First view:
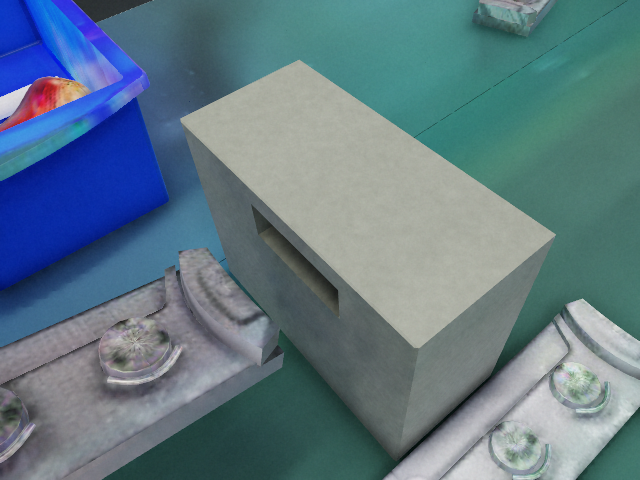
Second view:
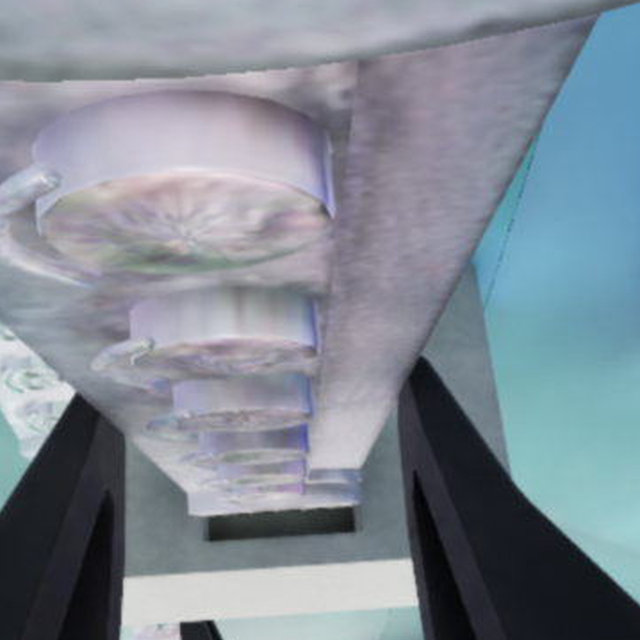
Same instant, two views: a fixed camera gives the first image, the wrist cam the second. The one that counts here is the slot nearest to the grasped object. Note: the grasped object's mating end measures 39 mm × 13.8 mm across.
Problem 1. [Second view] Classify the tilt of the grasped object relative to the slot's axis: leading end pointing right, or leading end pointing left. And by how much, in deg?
right, 0.9 degrees
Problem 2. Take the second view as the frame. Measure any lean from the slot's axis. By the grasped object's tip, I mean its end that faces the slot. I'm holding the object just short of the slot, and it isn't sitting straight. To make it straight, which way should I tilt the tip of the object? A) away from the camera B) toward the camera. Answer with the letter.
B
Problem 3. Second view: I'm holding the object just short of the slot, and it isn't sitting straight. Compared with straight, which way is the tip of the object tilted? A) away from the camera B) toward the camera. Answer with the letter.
A
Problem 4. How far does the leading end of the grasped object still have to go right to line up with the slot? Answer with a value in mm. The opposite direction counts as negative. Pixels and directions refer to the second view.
+1.7
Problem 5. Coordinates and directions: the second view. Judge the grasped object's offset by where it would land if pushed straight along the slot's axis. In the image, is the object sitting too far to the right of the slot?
No
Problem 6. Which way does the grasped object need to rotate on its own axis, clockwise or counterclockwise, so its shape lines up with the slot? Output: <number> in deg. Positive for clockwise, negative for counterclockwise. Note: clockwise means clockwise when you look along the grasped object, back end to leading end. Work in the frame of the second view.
+0.1
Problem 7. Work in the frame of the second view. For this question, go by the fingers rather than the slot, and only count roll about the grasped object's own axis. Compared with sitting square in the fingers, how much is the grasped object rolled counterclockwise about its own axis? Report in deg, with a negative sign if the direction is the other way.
+0.5
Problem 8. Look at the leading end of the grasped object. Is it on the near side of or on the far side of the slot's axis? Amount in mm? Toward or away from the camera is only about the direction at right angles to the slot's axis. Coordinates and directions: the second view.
far side, 0.2 mm
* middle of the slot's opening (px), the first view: (293, 259)
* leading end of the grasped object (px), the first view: (240, 301)
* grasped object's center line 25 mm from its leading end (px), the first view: (154, 345)
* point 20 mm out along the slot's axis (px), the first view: (234, 298)
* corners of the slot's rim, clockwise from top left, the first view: (250, 203), (338, 290), (339, 319), (258, 234)
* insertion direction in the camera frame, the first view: [0.78, -0.52, 0.36]
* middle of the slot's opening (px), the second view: (282, 508)
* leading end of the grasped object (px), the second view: (274, 481)
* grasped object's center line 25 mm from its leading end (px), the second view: (271, 468)
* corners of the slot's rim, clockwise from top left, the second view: (201, 485), (358, 475), (363, 531), (202, 542)
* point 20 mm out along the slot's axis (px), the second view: (281, 480)
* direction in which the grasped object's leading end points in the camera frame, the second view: [-0.01, 0.25, 0.97]
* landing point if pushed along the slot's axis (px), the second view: (275, 507)
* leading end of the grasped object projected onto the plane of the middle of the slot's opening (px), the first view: (297, 263)
